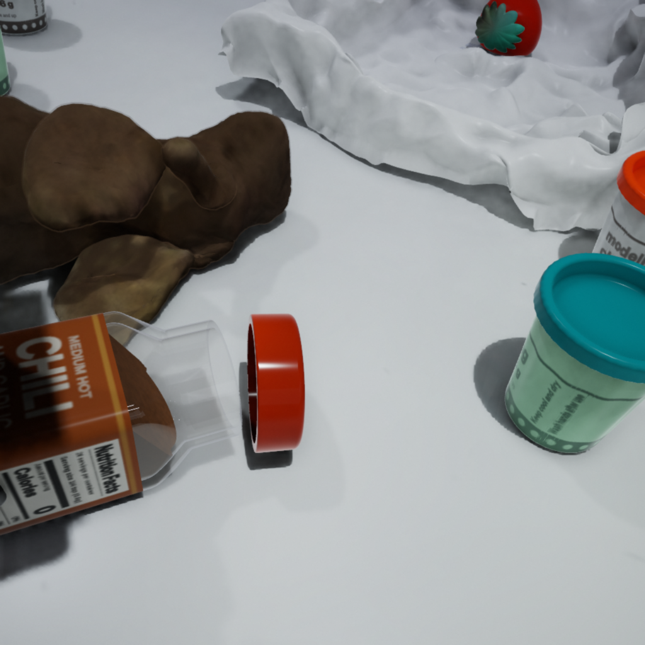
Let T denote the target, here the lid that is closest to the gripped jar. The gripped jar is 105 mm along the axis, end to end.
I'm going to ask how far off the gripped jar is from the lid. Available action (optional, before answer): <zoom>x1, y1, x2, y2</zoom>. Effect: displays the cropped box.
<zoom>0, 200, 330, 530</zoom>
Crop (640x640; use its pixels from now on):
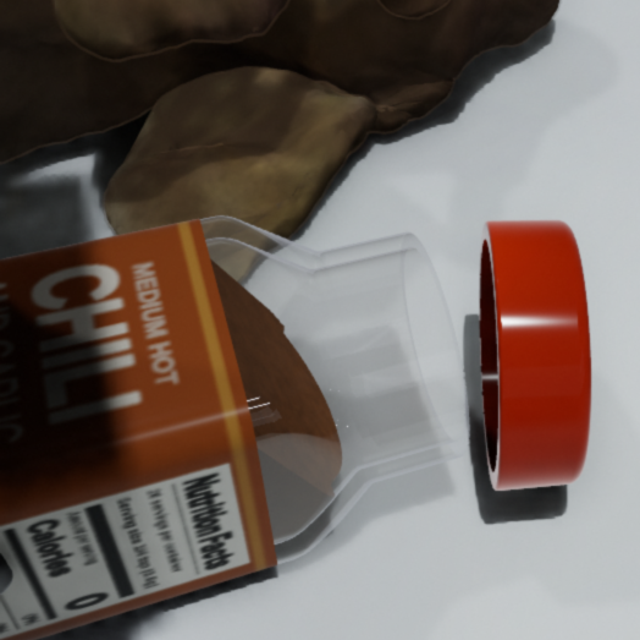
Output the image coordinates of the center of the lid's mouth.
[489, 354]
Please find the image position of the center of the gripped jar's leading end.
[434, 343]
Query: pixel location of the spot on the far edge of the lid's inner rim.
[483, 354]
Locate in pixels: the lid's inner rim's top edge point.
[484, 236]
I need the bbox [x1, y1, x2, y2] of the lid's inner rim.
[481, 238, 499, 471]
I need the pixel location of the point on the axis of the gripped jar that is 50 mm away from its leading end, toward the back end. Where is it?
[108, 427]
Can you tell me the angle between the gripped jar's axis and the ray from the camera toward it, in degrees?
80 degrees
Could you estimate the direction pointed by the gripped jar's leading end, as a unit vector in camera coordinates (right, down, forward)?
[0.91, -0.22, 0.35]
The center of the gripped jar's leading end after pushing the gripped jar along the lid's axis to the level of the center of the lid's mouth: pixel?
[488, 340]
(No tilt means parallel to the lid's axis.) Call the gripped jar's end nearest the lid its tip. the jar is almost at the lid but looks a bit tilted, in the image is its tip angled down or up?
its tip is angled up.
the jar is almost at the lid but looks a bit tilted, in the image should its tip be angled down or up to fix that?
its tip should be angled down.
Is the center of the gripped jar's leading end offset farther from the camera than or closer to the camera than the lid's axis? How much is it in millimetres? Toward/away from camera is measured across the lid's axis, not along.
Hard to tell from this view: probably between 2.0 mm closer and 12.0 mm farther. A closer look or another angle would help.
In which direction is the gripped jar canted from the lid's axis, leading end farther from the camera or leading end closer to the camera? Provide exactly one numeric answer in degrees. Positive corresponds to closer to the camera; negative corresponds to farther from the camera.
-10
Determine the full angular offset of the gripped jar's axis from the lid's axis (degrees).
15 degrees
